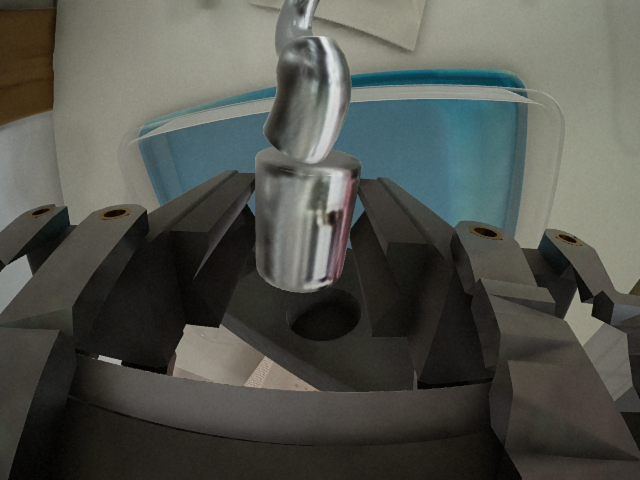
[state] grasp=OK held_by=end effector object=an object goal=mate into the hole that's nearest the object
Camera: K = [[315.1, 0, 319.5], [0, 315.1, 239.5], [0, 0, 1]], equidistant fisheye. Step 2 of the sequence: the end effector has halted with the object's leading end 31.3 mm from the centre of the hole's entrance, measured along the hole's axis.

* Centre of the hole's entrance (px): (323, 312)
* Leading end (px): (299, 265)
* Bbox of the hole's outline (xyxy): [286, 287, 361, 340]
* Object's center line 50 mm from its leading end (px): (312, 124)
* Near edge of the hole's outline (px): (328, 340)
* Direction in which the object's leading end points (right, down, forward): [-0.11, 0.86, 0.50]
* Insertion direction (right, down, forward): [0.08, 0.84, 0.54]
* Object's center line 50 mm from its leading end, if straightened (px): (279, 126)
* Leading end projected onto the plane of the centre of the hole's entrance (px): (308, 324)
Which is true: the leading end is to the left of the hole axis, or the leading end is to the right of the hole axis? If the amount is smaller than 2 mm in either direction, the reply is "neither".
Left
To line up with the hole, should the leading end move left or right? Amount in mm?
Right, 7.0 mm
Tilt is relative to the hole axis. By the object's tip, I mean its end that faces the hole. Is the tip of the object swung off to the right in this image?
No.
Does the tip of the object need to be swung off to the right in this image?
Yes.
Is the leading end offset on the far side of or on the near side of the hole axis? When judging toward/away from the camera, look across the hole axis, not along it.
Near side
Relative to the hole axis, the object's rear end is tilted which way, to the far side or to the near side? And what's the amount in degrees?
Far side, 1°
